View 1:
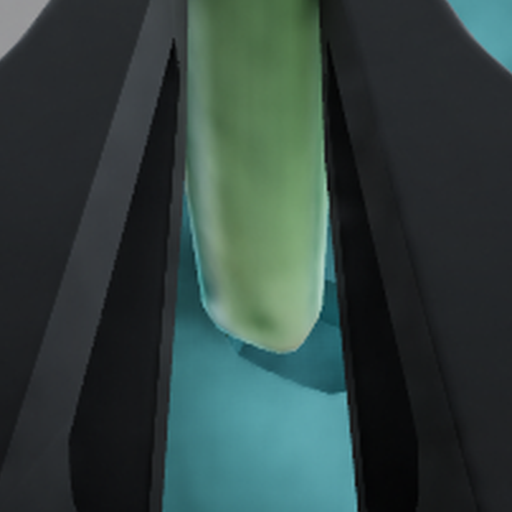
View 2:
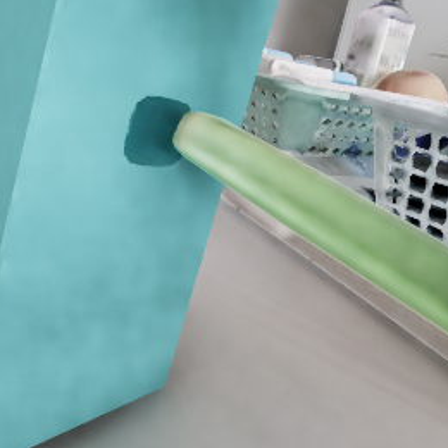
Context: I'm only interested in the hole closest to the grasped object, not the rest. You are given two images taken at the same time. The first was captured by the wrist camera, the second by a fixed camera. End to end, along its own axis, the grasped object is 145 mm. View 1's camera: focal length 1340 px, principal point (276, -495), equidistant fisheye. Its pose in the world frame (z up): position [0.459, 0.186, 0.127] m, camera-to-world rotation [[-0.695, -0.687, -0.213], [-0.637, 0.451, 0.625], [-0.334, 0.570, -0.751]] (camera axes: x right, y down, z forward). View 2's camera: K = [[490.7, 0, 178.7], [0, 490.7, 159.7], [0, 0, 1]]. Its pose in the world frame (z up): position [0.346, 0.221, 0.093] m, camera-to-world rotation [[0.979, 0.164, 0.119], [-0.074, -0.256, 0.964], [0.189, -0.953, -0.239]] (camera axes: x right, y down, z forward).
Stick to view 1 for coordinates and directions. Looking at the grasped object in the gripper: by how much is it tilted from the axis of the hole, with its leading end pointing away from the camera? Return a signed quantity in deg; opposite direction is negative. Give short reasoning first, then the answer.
Leading end at (263, 321)
50 mm back along its center line: (252, 66)
If it were straight, that would be at (250, 158)
The difference has a component of 96.6 px away from the camera
At about 8.96 px/mm, that's 96.6 / 8.96 = 10.8 mm
Its tail end leans asin(10.8 / 50) = 12° that way, so its leading end points toward the camera
Final answer: -12
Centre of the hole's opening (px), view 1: (307, 329)
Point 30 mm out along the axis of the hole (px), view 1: (308, 246)
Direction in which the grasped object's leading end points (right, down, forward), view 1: [0.01, 0.91, 0.41]
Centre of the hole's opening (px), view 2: (160, 132)
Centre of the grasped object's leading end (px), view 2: (189, 128)
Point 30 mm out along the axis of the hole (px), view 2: (282, 178)
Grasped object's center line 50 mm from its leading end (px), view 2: (415, 266)
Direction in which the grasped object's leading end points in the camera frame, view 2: [-0.72, -0.48, 0.50]
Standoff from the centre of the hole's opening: 3.3 mm
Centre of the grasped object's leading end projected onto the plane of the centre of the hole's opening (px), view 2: (178, 124)
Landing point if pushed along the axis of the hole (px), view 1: (263, 329)

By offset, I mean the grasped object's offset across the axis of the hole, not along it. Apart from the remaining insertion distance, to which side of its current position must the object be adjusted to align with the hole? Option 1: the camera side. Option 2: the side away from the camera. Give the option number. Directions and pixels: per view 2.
1
